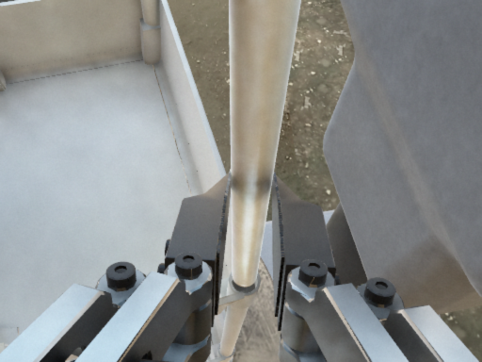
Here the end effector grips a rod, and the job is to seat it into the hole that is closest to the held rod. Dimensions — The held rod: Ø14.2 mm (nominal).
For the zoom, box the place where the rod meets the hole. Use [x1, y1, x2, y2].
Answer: [180, 210, 280, 310]
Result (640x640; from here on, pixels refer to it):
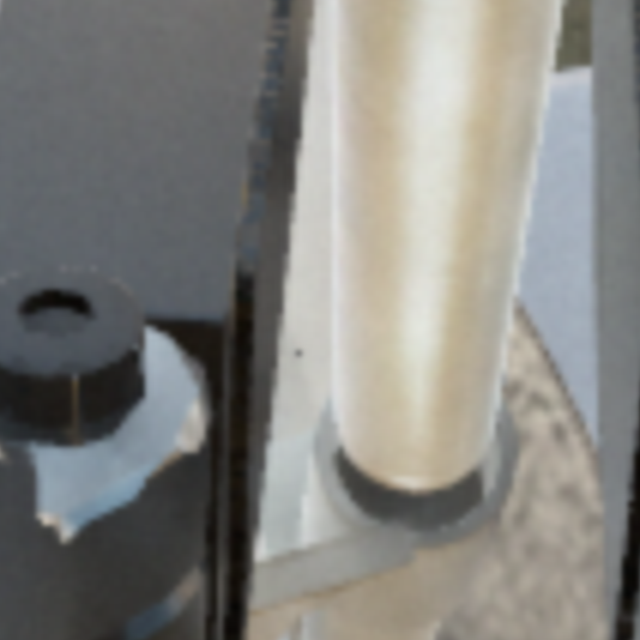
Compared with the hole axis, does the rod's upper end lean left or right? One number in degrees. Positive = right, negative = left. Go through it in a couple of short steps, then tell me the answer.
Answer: Lower end at (415, 413)
50 mm back along its center line: (430, 217)
If it were straight, that would be at (468, 208)
The difference has a component of 34.8 px left
At about 13.65 px/mm, that's 34.8 / 13.65 = 2.5 mm
Its upper end leans asin(2.5 / 50) = 3° that way, so its lower end points right
So: -3
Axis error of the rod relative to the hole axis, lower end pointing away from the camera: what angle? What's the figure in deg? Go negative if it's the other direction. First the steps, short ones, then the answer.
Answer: If it were straight, the rod would be seen about 18° from end-on
It's seen about 16° from end-on
Its upper end leans 18 - 16 = 2° toward the camera, so its lower end points away from the camera
So: 2
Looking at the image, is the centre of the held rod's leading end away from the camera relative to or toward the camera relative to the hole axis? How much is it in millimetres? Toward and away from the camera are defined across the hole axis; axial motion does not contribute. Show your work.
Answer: Lower end at (415, 413), hole at (416, 447)
Gap along the axis ≈ 3.2 mm
Pushed straight in, it lands at (413, 424)
Its miss has a component of 20.9 px away from the camera
Scale that way ≈ 10.91 px/mm
Offset = 20.9 / 10.91 = 1.9 mm
So: away, 1.9 mm
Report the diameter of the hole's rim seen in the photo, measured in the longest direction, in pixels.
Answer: 169 px
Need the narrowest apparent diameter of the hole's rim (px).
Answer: 162 px
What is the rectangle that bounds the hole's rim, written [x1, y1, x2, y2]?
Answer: [333, 365, 500, 529]
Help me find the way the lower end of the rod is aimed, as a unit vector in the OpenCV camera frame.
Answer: [-0.01, 0.47, 0.88]
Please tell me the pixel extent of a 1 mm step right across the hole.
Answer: 11.2
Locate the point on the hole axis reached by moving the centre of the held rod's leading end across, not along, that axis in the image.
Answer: (419, 436)
